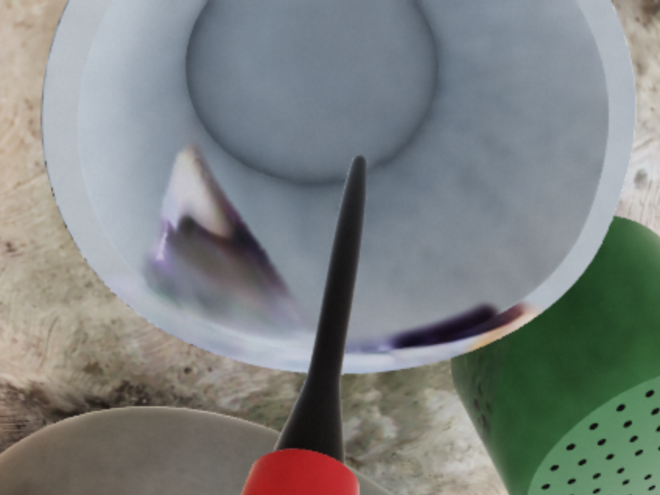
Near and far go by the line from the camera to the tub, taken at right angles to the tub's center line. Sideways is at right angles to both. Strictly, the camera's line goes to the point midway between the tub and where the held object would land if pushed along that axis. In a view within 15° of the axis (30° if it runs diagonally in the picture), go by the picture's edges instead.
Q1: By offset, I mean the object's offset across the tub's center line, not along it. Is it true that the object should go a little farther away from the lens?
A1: Yes

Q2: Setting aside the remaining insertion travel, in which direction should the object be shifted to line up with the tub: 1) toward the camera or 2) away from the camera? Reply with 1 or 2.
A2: 2

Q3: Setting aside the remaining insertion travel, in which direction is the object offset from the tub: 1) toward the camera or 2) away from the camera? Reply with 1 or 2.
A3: 1

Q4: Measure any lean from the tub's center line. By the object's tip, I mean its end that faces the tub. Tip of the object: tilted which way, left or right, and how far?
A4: 15° to the right

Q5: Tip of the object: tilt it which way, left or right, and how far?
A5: 15° to the left

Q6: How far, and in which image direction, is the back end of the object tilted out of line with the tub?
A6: 15° to the left

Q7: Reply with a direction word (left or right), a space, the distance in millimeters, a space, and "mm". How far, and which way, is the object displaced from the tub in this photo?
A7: left 1.1 mm
